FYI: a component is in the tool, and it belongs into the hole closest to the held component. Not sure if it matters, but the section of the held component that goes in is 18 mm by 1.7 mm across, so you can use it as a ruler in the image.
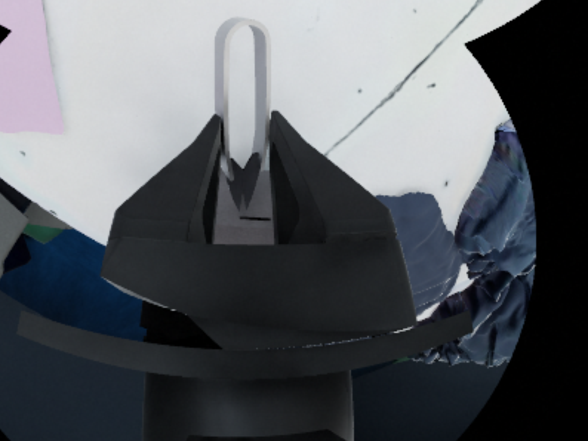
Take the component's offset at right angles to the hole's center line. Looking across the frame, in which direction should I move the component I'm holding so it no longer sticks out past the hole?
To the right.
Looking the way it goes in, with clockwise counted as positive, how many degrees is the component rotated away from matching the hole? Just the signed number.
-27
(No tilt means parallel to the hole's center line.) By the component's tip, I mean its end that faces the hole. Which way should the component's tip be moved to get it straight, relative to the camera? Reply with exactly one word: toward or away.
toward
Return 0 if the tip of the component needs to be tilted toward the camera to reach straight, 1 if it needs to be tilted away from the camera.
0
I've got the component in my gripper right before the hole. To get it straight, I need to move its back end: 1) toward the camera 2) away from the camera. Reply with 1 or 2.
2
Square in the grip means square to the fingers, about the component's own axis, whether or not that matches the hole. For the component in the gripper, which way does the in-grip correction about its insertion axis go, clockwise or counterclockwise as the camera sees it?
clockwise
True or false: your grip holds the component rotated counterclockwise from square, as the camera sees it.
True
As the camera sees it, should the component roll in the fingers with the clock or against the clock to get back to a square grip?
with the clock
